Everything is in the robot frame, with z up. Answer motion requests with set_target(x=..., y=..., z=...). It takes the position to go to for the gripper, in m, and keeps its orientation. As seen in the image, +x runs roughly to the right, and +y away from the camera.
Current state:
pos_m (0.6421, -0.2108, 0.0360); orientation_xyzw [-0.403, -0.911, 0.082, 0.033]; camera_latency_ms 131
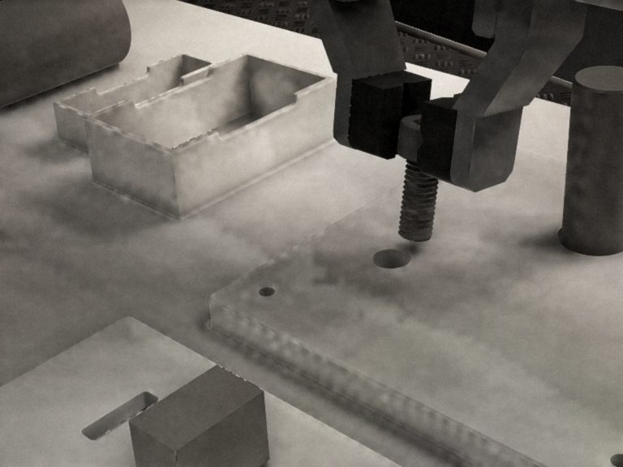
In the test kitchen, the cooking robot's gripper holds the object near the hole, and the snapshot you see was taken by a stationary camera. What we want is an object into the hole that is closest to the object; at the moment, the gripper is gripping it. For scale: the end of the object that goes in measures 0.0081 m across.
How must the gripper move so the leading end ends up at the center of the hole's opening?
set_target(x=0.6359, y=-0.2145, z=0.0323)
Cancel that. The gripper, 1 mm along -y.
set_target(x=0.6421, y=-0.2118, z=0.0360)
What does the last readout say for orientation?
[-0.403, -0.911, 0.082, 0.033]
